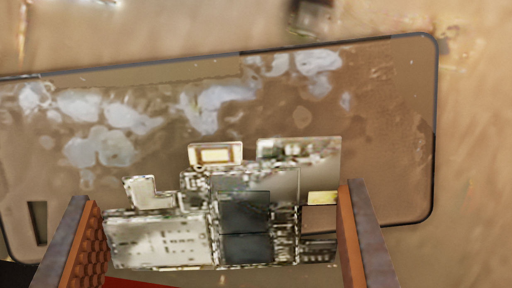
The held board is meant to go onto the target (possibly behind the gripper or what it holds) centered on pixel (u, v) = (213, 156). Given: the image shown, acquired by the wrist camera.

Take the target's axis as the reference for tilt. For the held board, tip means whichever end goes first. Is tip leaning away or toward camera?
toward
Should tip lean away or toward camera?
away
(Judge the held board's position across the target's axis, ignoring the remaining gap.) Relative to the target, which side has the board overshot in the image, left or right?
Right
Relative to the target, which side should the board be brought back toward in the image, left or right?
Left
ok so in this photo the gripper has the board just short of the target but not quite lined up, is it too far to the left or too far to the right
too far to the right
